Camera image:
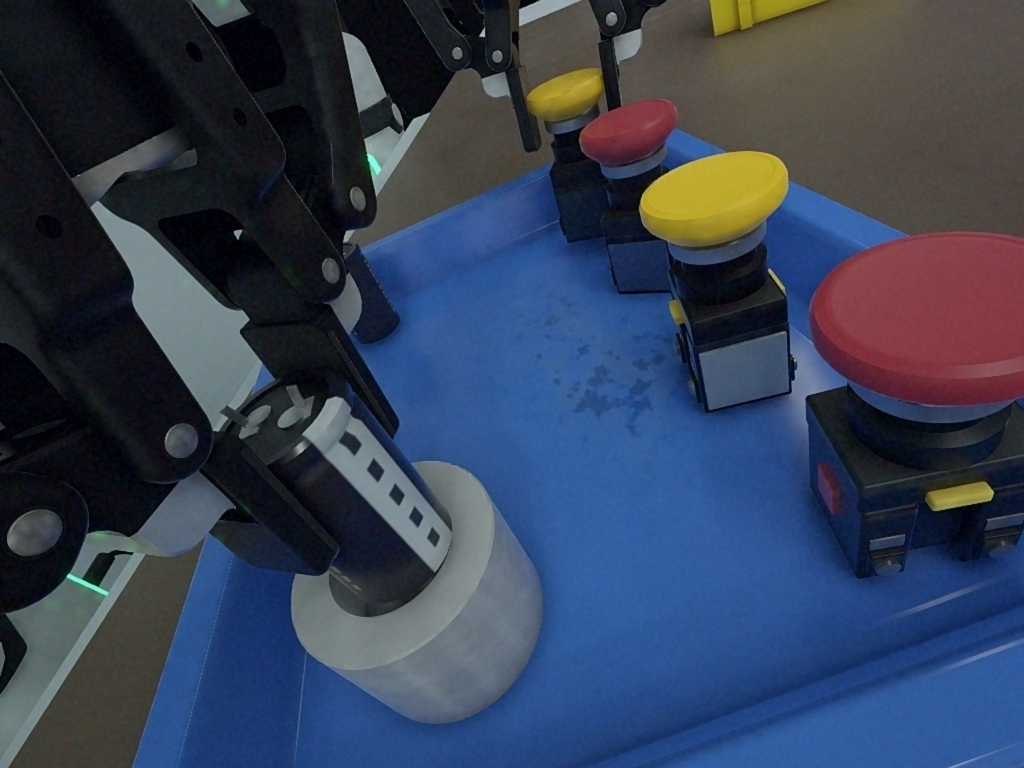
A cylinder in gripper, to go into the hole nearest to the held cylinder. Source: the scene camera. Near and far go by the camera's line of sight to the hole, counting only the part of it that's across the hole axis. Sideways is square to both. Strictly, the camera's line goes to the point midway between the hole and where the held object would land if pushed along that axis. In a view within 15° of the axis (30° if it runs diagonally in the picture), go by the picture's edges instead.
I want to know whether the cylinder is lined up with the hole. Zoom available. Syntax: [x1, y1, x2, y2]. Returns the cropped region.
[150, 290, 490, 630]
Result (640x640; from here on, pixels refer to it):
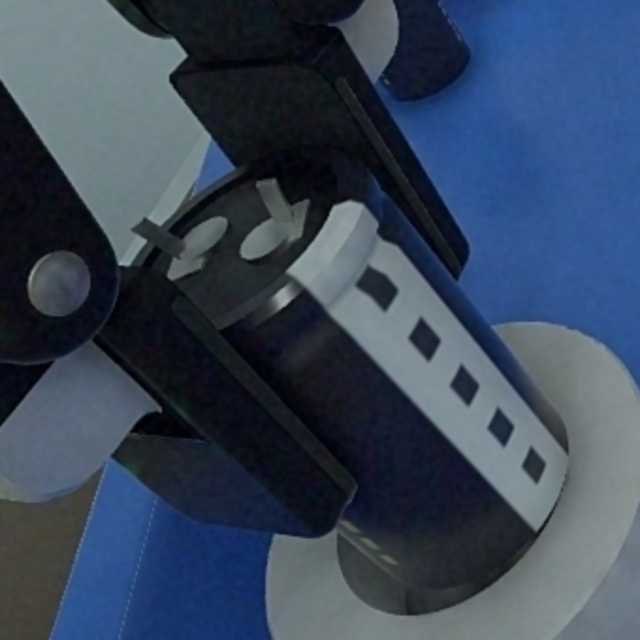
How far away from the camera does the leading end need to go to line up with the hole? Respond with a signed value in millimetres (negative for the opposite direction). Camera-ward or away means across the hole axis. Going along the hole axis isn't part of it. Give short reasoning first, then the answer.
Leading end at (472, 484), hole at (451, 487)
Gap along the axis ≈ 0.6 mm
Pushed straight in, it lands at (474, 486)
Its miss has a component of 15.8 px closer to the camera
Scale that way ≈ 5.13 px/mm
Offset = 15.8 / 5.13 = 3.1 mm
=> +3.1
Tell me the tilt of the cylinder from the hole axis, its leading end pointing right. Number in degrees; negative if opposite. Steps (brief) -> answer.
Leading end at (472, 484)
50 mm back along its center line: (246, 250)
If it were straight, that would be at (252, 246)
The difference has a component of 7.0 px left
At about 9.99 px/mm, that's 7.0 / 9.99 = 0.7 mm
Its rear end leans asin(0.7 / 50) = 1° that way, so its leading end points right
=> +1
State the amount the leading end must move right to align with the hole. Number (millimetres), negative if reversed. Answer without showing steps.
-2.2
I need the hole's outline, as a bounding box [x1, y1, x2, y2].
[336, 379, 568, 615]
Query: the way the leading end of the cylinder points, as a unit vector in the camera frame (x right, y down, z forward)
[0.35, 0.70, 0.62]
